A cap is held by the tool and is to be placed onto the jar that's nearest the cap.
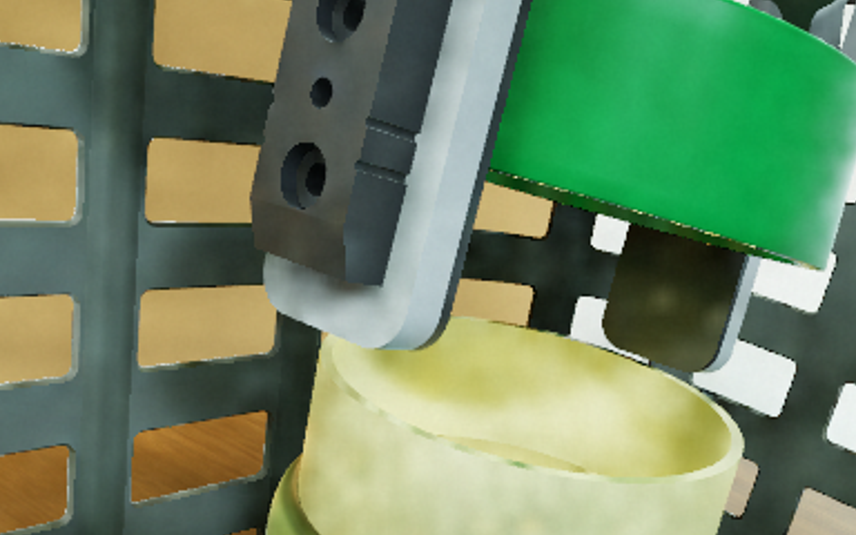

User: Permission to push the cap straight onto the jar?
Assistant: No. Tilt the cap's rear end 2° left and 9° towards the camera, pivoting on its lower end. Shift the cap 1 mm right. Then guide it straight on.

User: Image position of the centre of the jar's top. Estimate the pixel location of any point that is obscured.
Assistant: (534, 384)

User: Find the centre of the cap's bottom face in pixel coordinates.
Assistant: (573, 202)

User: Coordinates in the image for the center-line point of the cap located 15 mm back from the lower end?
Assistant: (605, 91)

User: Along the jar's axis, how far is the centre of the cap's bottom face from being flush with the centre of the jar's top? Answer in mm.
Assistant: 27 mm

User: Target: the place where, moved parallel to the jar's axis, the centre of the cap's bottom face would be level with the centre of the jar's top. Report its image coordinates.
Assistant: (529, 383)

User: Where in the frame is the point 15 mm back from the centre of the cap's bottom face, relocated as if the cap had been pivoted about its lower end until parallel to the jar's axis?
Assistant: (600, 89)
